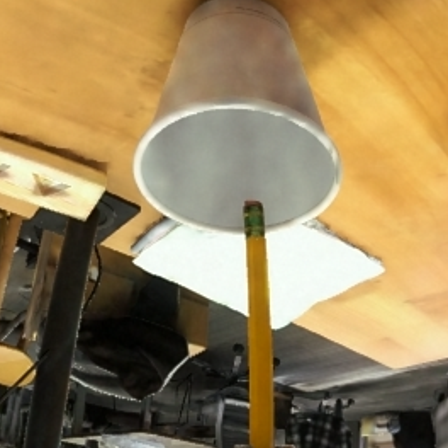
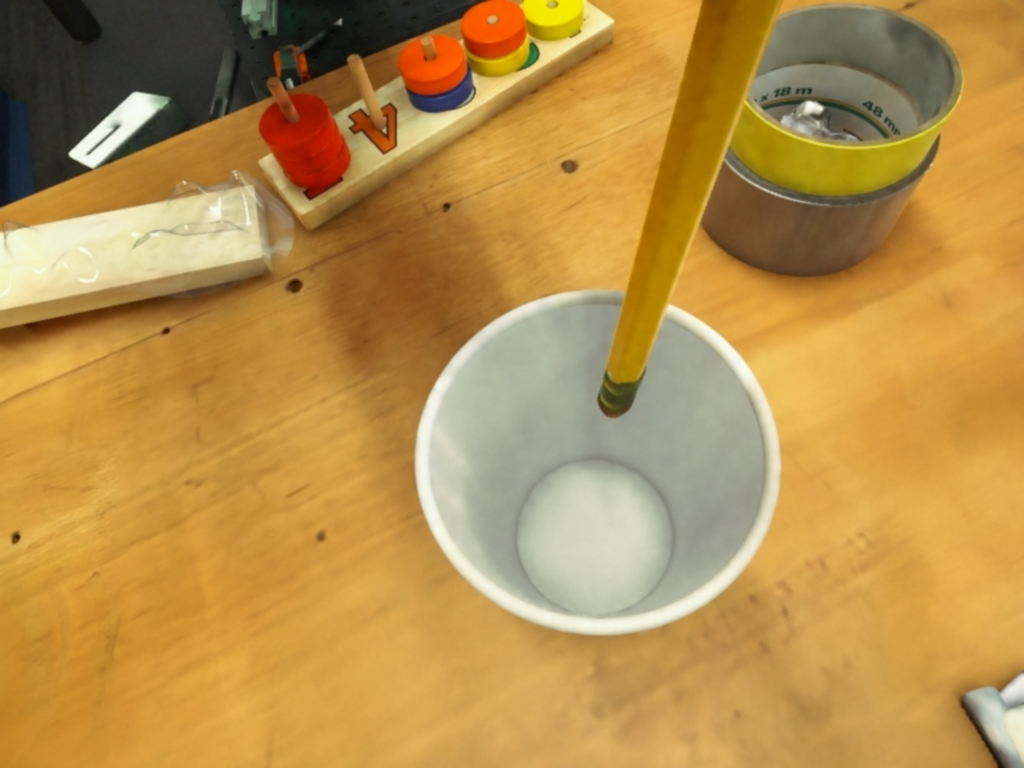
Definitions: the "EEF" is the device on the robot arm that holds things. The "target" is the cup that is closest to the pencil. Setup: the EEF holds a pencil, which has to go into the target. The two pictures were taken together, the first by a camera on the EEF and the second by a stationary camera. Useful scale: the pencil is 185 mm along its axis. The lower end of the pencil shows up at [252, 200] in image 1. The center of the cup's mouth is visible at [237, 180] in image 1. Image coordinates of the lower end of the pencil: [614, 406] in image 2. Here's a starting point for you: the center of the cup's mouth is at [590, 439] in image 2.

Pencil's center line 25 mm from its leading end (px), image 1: [256, 254]
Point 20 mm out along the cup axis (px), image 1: [236, 218]
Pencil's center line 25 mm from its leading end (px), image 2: [631, 353]
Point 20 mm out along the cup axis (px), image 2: [590, 406]
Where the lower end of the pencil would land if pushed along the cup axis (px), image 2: [613, 420]
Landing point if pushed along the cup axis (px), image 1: [252, 185]
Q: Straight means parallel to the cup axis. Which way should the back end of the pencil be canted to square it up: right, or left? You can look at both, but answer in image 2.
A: It should be canted left.
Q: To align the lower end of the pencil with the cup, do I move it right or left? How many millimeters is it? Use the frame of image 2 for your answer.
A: Left, 5.4 mm
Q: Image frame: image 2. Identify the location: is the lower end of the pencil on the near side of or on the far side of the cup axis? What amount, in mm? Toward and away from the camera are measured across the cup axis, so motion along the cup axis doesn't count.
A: Far side, 5.2 mm
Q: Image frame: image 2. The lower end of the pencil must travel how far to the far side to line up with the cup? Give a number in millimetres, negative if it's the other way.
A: -5.2
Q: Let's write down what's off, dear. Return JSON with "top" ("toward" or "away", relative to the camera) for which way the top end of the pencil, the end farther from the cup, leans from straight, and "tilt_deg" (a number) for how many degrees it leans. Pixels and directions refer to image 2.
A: {"top": "away", "tilt_deg": 2}
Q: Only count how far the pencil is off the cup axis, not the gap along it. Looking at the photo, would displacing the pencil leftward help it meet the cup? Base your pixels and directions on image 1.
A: Yes
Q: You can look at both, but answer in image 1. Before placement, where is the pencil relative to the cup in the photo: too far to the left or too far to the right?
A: It's too far to the right.
